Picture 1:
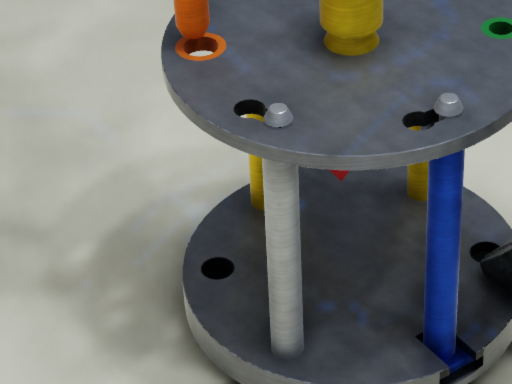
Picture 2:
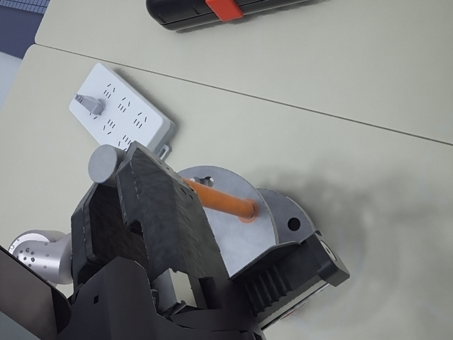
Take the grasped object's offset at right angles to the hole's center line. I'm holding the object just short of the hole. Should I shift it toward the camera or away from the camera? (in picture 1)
I should shift it toward the camera.
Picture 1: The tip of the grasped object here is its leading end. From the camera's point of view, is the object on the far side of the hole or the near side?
The far side
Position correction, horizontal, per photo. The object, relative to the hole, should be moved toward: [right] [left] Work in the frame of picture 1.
Right
